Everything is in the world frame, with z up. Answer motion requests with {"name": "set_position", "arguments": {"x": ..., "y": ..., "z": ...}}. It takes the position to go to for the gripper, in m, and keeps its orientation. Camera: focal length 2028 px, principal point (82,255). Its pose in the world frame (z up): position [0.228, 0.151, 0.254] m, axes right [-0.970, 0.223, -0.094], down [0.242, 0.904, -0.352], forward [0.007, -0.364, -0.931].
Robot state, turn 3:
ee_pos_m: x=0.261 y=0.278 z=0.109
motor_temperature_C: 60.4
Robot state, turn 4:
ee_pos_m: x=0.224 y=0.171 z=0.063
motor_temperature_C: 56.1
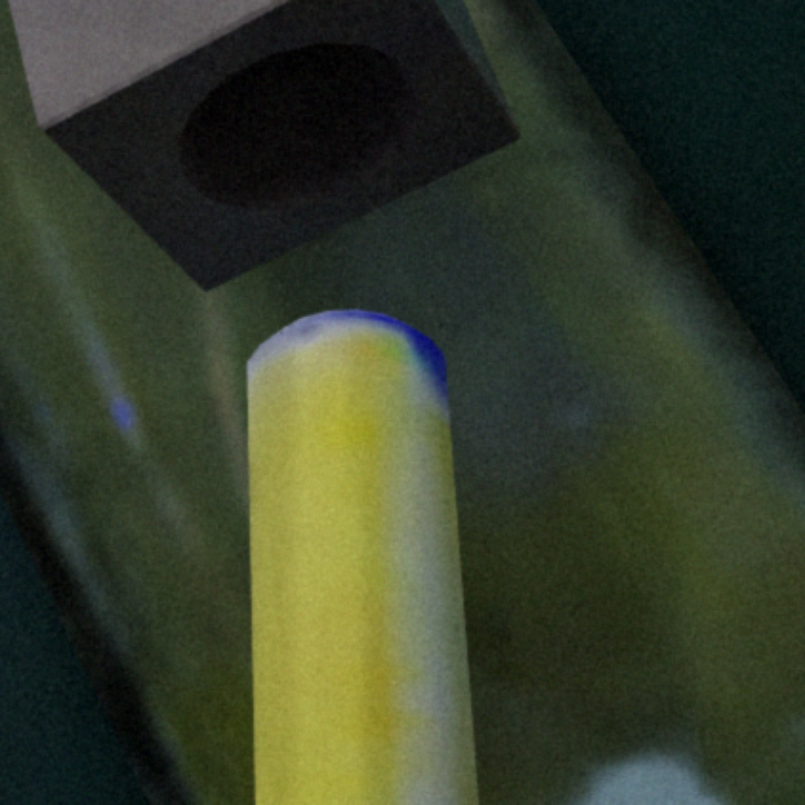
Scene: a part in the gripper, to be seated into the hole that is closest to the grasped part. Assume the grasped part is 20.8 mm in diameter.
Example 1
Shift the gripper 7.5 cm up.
{"name": "set_position", "arguments": {"x": 0.224, "y": 0.171, "z": 0.138}}
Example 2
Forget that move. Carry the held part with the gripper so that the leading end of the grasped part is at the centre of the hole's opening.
{"name": "set_position", "arguments": {"x": 0.223, "y": 0.149, "z": 0.072}}
